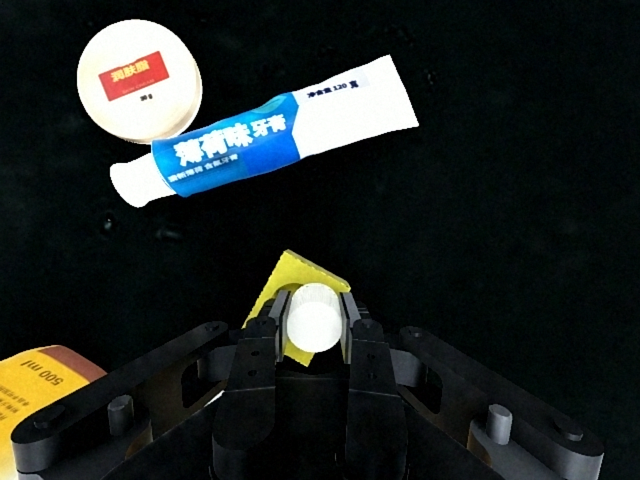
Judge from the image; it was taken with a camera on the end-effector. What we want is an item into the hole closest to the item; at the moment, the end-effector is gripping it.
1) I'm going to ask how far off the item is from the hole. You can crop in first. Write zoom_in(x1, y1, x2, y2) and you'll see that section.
zoom_in(240, 230, 410, 400)
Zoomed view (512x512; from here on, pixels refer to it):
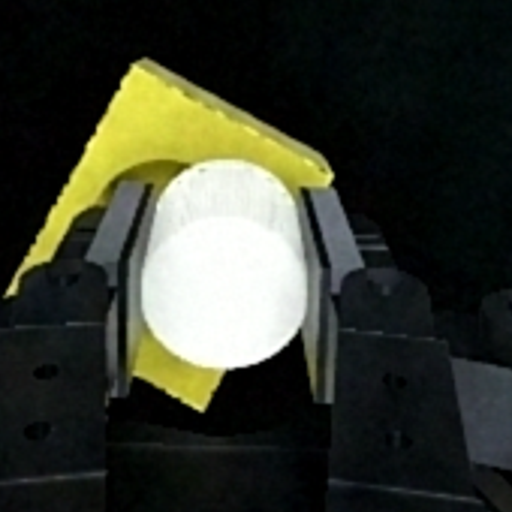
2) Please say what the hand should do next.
Swing the item's rear end 2.8° left and 12.1° toward the camera, pivoting on its leading end. Shift the item 12.3 mm left and 5.7 mm away from the camera. Then guide it straight in.
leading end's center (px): (226, 226)
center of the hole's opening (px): (163, 234)
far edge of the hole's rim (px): (147, 307)
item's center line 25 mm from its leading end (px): (224, 296)
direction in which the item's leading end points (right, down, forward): [-0.01, -0.23, 0.97]
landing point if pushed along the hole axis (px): (226, 219)
